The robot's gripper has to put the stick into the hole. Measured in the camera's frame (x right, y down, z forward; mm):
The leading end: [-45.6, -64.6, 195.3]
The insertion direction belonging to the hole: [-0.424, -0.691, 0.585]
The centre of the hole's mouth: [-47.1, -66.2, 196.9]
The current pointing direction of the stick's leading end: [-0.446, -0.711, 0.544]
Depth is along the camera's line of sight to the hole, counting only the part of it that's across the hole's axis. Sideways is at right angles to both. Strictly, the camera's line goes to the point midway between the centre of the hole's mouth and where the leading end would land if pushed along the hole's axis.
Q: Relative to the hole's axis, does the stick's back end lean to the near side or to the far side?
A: far side
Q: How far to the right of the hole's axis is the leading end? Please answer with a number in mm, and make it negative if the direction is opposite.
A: 0.4
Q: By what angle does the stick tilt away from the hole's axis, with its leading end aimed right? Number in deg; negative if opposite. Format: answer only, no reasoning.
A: -1
